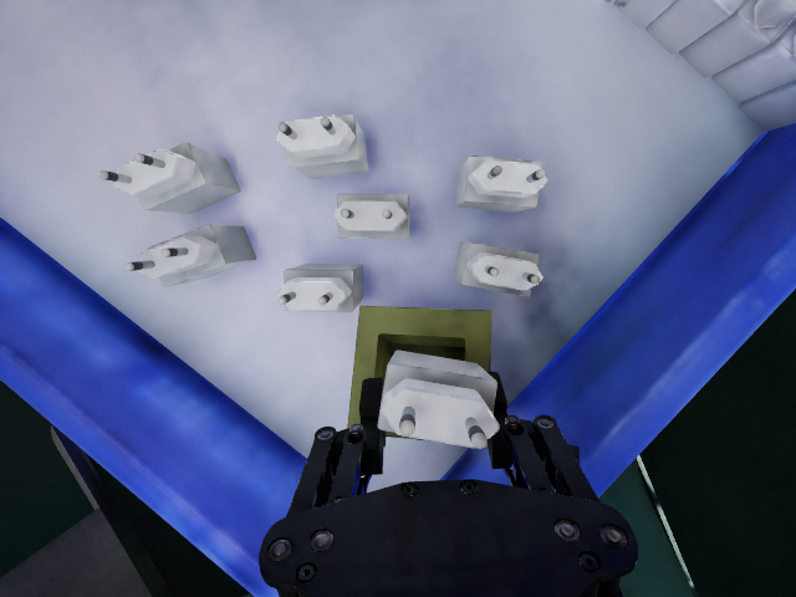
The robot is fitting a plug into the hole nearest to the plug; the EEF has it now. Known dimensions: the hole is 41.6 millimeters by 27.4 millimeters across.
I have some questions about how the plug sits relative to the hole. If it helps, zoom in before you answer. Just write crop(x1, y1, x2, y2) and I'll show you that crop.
crop(350, 250, 600, 500)
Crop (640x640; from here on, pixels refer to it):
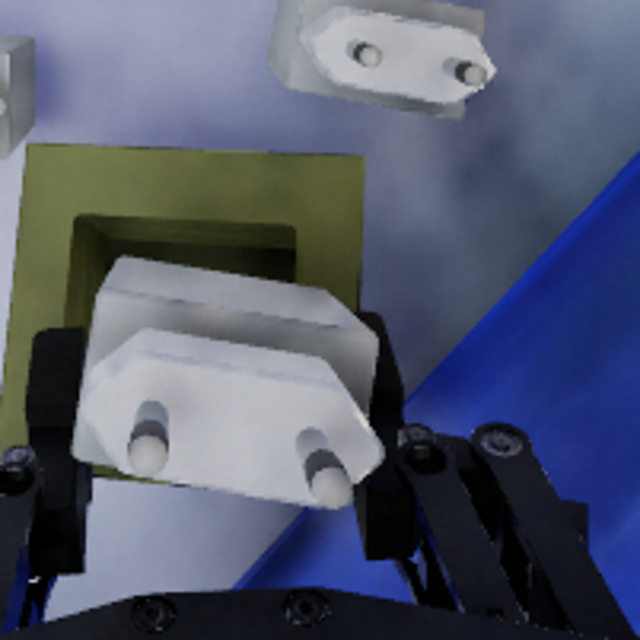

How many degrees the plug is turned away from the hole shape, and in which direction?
6° clockwise

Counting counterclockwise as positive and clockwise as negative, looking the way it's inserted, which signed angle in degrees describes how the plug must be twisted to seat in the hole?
6°

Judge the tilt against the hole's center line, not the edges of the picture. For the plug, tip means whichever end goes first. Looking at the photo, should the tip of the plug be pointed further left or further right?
It should be pointed further right.

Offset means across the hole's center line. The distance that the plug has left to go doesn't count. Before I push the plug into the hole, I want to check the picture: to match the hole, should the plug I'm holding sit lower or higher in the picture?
higher

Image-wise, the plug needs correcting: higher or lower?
Higher

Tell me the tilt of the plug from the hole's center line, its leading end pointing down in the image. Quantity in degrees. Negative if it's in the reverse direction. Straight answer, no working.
-12
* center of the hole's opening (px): (178, 293)
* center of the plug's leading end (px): (213, 338)
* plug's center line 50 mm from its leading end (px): (225, 399)
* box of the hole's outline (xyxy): [59, 213, 297, 380]
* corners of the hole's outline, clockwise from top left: (73, 213), (297, 224), (290, 380), (59, 362)
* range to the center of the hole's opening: 21.1 cm

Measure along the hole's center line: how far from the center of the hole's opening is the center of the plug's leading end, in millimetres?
Hard to tell from nearly end-on: about 1 to 23 mm. A look from the side would help.
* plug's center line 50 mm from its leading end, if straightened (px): (169, 314)
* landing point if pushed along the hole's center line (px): (219, 341)
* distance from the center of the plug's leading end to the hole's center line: 11.2 mm
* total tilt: 15°
